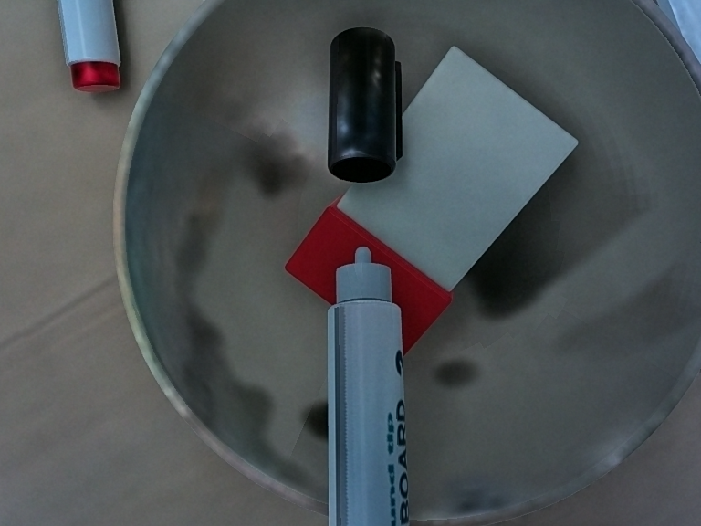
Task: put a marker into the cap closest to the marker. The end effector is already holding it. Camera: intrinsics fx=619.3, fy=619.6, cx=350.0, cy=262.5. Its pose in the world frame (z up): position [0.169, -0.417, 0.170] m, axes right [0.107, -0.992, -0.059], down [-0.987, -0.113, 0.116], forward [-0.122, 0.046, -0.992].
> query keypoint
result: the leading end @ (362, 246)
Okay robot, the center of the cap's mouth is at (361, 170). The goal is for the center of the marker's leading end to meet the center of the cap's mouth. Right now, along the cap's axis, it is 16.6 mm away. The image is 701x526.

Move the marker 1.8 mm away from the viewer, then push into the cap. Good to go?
No. That move goes the wrong way. Shift the marker 1.8 mm toward the viewer. Then push it straight in.
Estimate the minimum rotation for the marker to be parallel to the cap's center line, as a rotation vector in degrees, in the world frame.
[0, -1, -1]
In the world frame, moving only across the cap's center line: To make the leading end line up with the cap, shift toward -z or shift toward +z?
+z
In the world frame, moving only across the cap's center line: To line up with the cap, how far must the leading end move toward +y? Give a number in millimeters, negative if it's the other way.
0.3
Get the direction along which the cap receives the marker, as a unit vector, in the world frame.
[0.92, 0.11, -0.38]
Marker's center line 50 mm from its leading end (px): (368, 499)
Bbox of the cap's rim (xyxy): [332, 158, 391, 182]
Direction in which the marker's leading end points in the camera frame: [-0.02, -0.96, 0.29]
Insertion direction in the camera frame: [0.01, -0.96, 0.27]
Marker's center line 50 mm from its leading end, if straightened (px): (361, 499)
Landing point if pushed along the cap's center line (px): (363, 174)
